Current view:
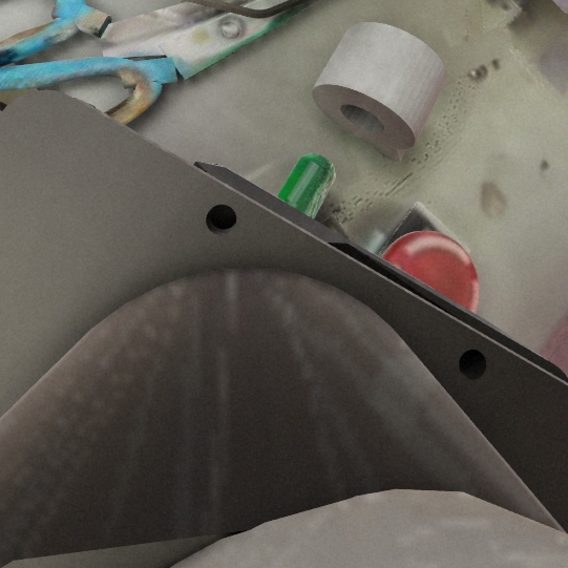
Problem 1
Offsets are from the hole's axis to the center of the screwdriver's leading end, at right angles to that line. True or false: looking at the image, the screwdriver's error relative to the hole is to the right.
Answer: False
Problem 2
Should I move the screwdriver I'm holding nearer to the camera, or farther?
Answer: I should move it nearer.
